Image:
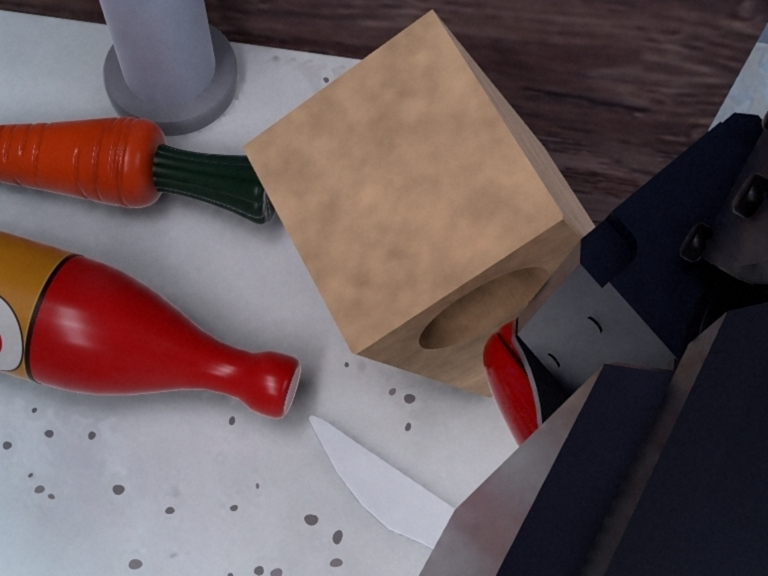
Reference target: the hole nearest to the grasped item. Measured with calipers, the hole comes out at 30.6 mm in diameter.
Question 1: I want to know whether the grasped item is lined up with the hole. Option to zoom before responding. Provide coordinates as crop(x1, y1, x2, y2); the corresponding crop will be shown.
crop(340, 220, 570, 450)
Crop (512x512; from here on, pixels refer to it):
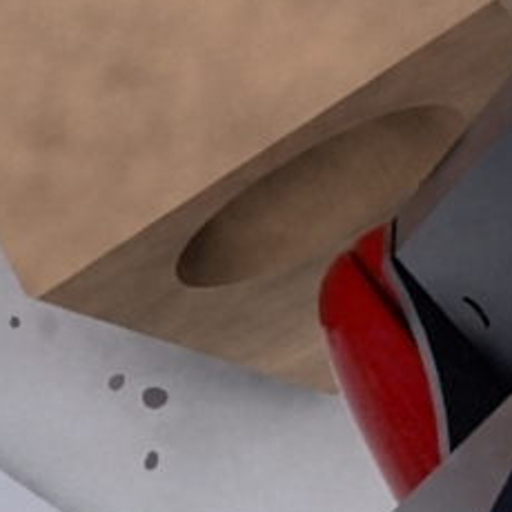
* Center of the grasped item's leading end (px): (352,245)
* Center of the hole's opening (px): (320,198)
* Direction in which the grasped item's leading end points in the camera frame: [-0.62, -0.73, 0.30]
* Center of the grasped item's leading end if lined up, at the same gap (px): (349,248)
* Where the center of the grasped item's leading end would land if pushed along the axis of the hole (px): (323,196)
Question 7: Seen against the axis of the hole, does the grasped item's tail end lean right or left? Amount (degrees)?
Right, 11°
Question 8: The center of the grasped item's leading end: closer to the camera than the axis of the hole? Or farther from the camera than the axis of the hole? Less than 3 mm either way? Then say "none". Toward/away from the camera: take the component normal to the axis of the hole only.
none
